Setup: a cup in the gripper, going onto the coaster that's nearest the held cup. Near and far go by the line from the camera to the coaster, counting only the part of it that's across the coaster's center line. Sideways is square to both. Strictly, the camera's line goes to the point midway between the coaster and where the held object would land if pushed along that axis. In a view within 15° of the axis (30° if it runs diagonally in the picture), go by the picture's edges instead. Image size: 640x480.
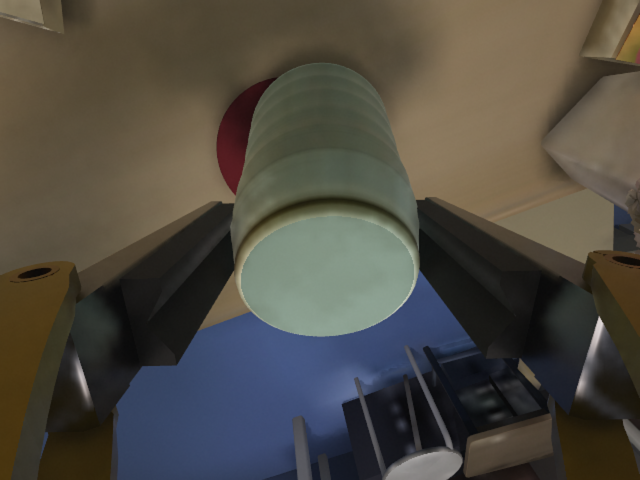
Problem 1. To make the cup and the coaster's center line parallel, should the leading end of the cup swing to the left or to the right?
left
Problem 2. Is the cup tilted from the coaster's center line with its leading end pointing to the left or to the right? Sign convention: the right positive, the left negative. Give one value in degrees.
11
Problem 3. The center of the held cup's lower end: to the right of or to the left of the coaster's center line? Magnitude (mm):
right, 19.1 mm
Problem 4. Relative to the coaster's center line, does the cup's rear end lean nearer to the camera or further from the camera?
further
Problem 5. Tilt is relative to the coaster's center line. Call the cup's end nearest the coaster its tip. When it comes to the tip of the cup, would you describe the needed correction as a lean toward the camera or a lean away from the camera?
Away
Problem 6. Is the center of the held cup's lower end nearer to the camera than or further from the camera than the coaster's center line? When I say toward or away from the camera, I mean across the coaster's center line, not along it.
nearer
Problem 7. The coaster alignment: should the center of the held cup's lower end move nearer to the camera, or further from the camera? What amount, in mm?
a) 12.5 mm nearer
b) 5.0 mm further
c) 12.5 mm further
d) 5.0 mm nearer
b
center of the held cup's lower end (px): (319, 141)
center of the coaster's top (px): (292, 157)
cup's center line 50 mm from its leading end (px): (323, 187)
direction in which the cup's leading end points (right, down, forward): [-0.04, -0.66, 0.75]
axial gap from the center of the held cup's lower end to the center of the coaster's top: 14.2 mm
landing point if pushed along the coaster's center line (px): (315, 136)
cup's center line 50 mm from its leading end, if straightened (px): (337, 168)
